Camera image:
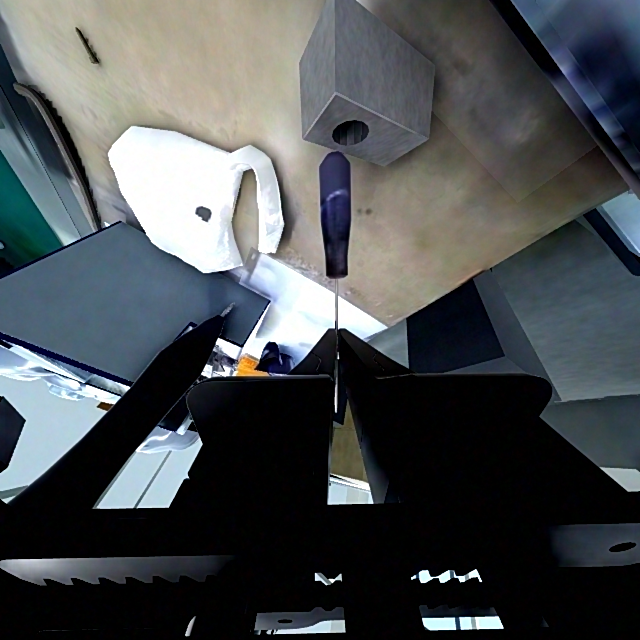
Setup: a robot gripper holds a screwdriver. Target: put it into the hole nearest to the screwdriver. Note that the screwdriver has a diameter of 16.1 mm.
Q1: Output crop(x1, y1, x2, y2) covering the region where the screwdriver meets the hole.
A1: crop(220, 100, 450, 330)
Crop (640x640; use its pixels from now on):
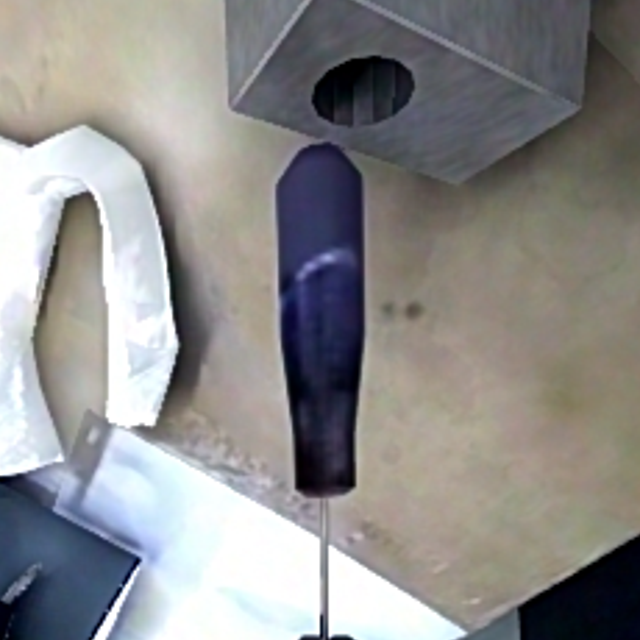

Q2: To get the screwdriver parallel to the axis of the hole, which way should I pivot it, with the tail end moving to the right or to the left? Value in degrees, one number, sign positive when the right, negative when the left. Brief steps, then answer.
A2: Leading end at (319, 161)
50 mm back along its center line: (323, 457)
If it were straight, that would be at (322, 458)
The difference has a component of 1.9 px to the right
At about 5.2 px/mm, that's 1.9 / 5.2 = 0.4 mm
Its tail end leans asin(0.4 / 50) = 0° that way
So: 0

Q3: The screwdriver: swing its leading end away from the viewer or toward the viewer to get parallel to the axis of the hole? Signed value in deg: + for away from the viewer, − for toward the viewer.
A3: -4

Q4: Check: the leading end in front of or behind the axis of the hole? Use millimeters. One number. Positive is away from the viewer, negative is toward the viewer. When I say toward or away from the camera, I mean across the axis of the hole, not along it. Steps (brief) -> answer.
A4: Leading end at (319, 161), hole at (362, 94)
Gap along the axis ≈ 6.6 mm
Pushed straight in, it lands at (318, 117)
Its miss has a component of 17.5 px away from the viewer
Scale that way ≈ 3.96 px/mm
Offset = 17.5 / 3.96 = 4.4 mm
So: +4.4
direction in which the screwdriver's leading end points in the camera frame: [-0.03, -0.99, -0.16]
